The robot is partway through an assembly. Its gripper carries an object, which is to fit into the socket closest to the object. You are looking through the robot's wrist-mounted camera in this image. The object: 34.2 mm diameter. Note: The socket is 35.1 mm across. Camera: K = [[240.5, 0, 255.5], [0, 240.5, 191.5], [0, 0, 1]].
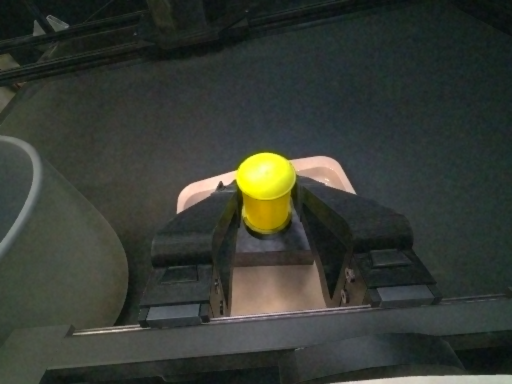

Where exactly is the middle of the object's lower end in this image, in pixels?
(266, 211)

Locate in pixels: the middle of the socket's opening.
(267, 217)

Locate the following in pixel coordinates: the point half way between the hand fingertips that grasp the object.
(264, 179)

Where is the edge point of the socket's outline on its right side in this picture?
(292, 213)

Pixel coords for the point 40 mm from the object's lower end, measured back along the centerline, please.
(265, 176)

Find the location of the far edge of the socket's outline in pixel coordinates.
(263, 197)

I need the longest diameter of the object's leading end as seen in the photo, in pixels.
49 px

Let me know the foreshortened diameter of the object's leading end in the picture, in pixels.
43 px

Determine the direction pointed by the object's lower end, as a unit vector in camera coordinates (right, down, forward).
[0.05, 0.57, 0.82]

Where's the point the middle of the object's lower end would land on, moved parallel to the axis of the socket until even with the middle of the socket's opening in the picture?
(267, 214)

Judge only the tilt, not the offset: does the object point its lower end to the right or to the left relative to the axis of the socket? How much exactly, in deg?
Left, 4°

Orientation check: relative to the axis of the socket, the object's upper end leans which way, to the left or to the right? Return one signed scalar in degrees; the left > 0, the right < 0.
-4

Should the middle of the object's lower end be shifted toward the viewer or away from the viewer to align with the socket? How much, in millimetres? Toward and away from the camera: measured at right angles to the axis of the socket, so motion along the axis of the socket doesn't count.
Toward, 2.0 mm

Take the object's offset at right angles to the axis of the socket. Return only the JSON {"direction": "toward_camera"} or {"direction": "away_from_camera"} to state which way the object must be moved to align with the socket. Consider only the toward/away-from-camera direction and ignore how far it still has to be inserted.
{"direction": "toward_camera"}

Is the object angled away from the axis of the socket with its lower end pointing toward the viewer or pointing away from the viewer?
Away

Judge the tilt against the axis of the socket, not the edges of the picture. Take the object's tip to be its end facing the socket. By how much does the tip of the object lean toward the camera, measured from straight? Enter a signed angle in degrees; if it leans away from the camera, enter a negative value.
-2°

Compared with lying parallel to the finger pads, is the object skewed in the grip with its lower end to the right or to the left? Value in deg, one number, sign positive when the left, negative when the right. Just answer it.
-1
